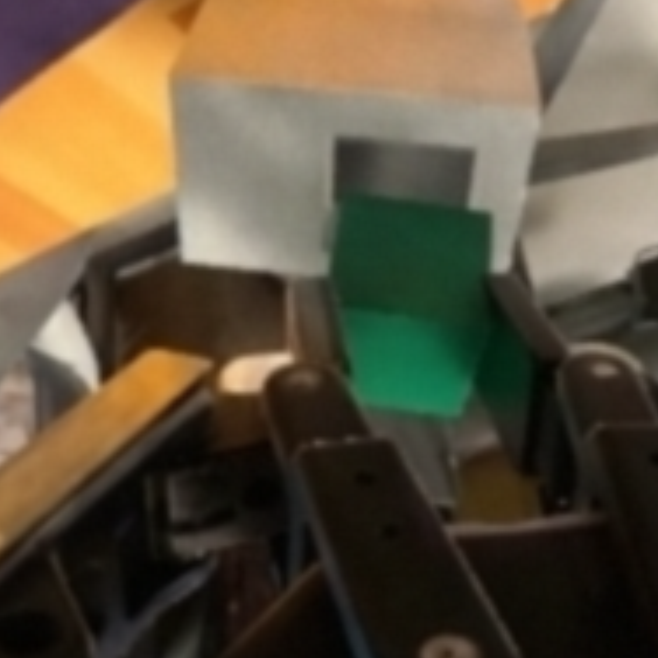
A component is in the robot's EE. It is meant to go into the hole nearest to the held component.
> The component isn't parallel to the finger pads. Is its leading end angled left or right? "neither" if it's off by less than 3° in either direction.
right
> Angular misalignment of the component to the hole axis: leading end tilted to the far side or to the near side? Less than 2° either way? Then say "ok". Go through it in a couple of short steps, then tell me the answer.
If it were straight, the component would be seen about 41° from end-on
It's seen about 47° from end-on
Its tail end leans 47 - 41 = 6° to the far side, so its leading end points to the near side
Final answer: near side
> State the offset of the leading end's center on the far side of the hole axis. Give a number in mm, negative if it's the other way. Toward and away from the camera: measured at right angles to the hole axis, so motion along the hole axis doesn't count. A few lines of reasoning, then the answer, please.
Leading end at (408, 249), hole at (400, 203)
Gap along the axis ≈ 3.8 mm
Pushed straight in, it lands at (409, 238)
Its miss has a component of 33.6 px to the far side
Scale that way ≈ 3.81 px/mm
Offset = 33.6 / 3.81 = 8.8 mm
Final answer: 8.8
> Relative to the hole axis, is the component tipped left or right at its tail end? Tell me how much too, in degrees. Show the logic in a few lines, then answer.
Leading end at (408, 249)
20 mm back along its center line: (400, 326)
If it were straight, that would be at (403, 319)
The difference has a component of 1.7 px left
At about 5.27 px/mm, that's 1.7 / 5.27 = 0.3 mm
Its tail end leans asin(0.3 / 20) = 1° that way, so its leading end points right
Final answer: left, 1°
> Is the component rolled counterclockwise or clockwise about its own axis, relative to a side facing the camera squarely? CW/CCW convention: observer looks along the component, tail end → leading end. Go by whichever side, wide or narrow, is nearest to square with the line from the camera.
clockwise
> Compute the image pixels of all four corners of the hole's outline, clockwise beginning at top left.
(327, 133), (487, 149), (466, 267), (321, 252)
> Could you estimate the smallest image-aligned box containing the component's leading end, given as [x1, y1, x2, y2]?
[331, 188, 493, 304]
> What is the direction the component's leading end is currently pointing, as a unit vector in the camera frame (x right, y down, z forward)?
[0.19, -0.69, 0.69]
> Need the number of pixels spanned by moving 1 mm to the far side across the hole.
3.9
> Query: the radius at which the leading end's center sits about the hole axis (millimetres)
9.1 mm
